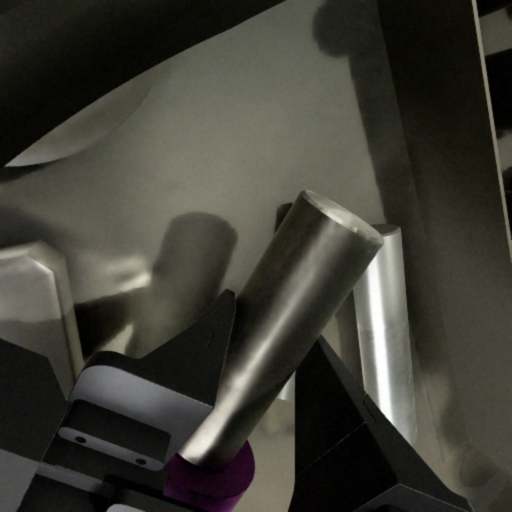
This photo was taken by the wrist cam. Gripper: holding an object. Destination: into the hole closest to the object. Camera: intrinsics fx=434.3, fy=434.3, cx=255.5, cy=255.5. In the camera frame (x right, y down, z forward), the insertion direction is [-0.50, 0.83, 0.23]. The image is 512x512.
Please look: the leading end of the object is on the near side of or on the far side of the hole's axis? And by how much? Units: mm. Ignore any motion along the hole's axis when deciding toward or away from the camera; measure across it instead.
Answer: 0.5 mm to the far side
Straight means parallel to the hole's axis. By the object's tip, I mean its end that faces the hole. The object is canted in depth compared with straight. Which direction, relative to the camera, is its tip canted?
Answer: Away from the camera
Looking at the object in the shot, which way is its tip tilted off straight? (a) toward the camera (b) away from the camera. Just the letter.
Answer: b
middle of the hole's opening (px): [198, 438]
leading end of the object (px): [200, 435]
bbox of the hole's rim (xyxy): [161, 408, 234, 473]
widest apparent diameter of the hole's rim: 82 px
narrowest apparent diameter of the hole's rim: 53 px
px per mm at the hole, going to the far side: 1.5
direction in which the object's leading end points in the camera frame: [-0.49, 0.82, 0.30]
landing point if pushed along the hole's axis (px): [198, 437]
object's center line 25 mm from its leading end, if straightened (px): [228, 390]
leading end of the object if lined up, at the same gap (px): [200, 436]
